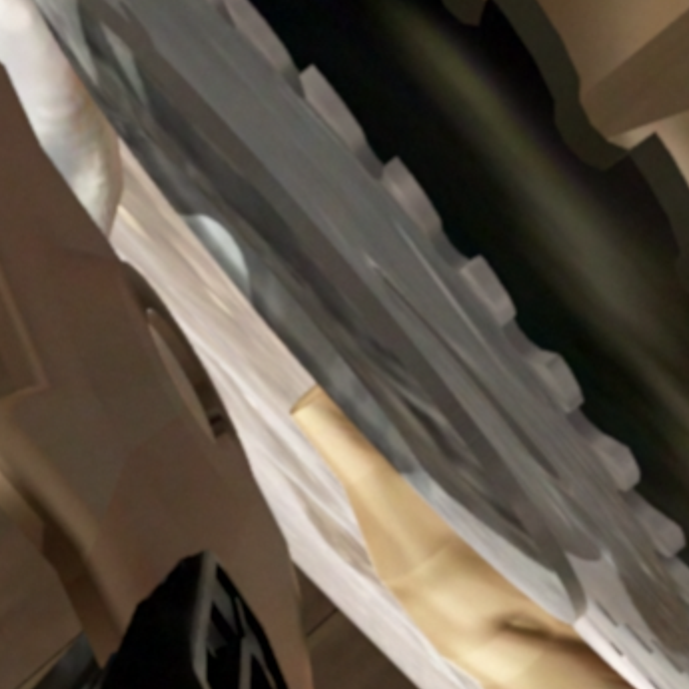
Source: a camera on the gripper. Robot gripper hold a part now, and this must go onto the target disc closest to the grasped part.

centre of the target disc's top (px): [290, 334]
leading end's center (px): [188, 379]
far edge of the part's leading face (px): [208, 369]
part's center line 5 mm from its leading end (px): [157, 397]
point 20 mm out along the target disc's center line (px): [159, 448]
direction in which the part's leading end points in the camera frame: [0.86, -0.50, -0.10]
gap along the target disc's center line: 13 mm
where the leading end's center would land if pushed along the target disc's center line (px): [259, 318]
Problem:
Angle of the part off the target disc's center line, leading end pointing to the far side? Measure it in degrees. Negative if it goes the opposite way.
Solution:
-8
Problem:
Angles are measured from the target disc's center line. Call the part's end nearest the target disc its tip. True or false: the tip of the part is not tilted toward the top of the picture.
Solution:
True
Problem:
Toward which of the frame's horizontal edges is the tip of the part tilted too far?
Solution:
Toward the bottom edge
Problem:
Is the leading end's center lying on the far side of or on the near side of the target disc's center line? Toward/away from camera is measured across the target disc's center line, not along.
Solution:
far side
